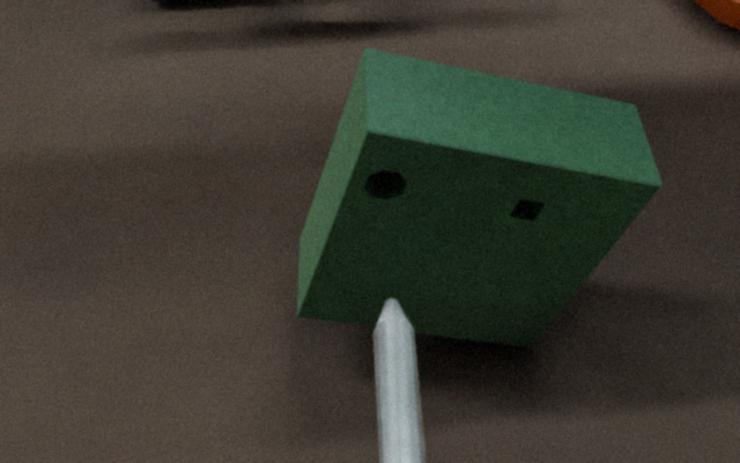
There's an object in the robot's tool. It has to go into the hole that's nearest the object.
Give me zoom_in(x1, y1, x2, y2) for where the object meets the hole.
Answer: zoom_in(220, 93, 590, 463)
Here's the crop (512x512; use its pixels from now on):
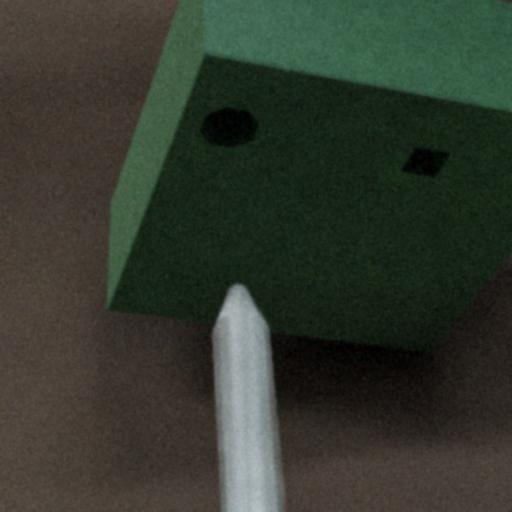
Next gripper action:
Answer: Swing the object's tail end 4 deg to the far side, pivoting on its leading end. Move the object 2.8 mm to the far side. Then guide it straight in.
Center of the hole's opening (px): (229, 128)
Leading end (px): (237, 288)
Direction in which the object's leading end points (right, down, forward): [-0.04, -0.72, 0.69]
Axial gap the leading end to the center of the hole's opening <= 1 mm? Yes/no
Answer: No
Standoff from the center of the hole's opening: 32.2 mm
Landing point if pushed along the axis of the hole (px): (229, 116)
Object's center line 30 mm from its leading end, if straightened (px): (247, 495)
